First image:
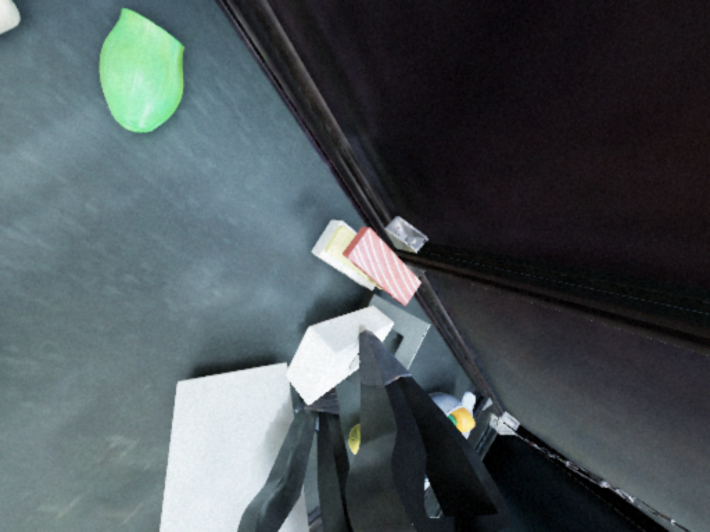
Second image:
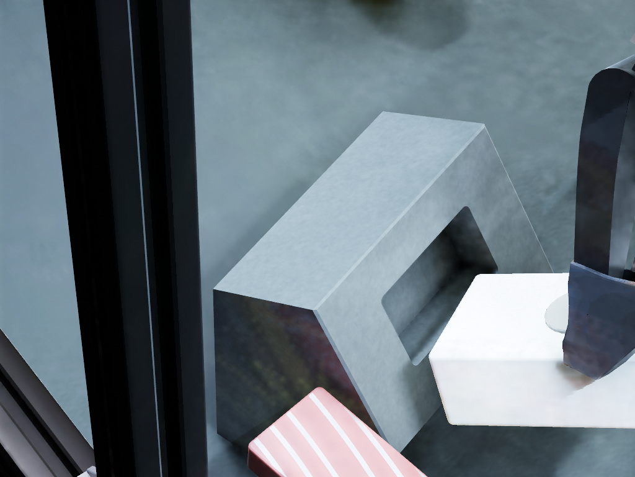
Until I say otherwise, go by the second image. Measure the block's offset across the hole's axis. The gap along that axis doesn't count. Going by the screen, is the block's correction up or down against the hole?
The correction is up on the screen.

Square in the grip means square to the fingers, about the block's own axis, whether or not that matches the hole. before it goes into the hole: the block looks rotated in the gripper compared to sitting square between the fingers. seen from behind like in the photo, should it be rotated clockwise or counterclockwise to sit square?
clockwise

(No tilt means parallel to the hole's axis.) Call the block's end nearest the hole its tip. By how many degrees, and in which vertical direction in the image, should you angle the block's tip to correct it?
10.6° up

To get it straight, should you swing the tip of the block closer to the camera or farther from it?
farther

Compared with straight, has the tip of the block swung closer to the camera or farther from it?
closer

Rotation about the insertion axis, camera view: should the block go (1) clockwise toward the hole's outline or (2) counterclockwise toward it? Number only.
2
